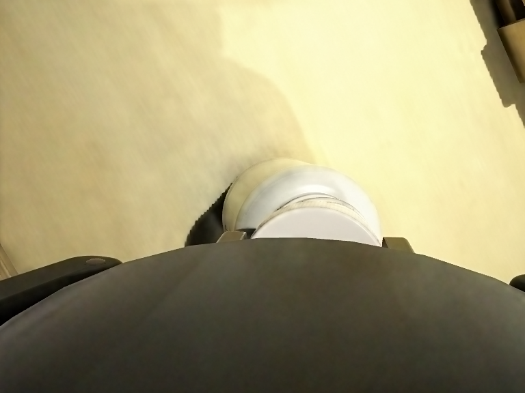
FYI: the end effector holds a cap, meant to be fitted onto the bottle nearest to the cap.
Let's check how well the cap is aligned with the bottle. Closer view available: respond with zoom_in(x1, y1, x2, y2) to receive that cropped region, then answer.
zoom_in(140, 93, 440, 393)
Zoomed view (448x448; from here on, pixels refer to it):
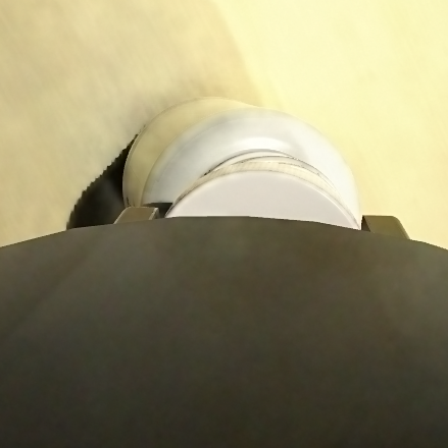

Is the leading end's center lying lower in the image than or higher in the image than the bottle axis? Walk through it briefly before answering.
Leading end at (258, 267), bottle at (275, 241)
Gap along the axis ≈ 30.1 mm
Pushed straight on, it lands at (230, 237)
Its miss has a component of 5.2 px up in the image
Scale that way ≈ 4.42 px/mm
Offset = 5.2 / 4.42 = 1.2 mm
So: higher

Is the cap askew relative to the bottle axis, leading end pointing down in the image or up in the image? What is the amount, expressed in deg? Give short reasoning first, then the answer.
Leading end at (258, 267)
10 mm back along its center line: (258, 280)
If it were straight, that would be at (270, 279)
The difference has a component of 0.9 px down in the image
At about 5.48 px/mm, that's 0.9 / 5.48 = 0.2 mm
Its rear end leans asin(0.2 / 10) = 1° that way, so its leading end points up in the image
So: up, 1°

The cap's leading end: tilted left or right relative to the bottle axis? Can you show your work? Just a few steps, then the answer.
Leading end at (258, 267)
10 mm back along its center line: (258, 280)
If it were straight, that would be at (270, 279)
The difference has a component of 12.1 px left
At about 5.49 px/mm, that's 12.1 / 5.49 = 2.2 mm
Its rear end leans asin(2.2 / 10) = 13° that way, so its leading end points right
So: right
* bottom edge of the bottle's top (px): (274, 318)
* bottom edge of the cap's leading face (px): (258, 370)
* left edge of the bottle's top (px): (197, 243)
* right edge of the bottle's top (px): (352, 239)
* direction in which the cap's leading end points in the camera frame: [0.10, -0.12, 0.99]
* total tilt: 13°
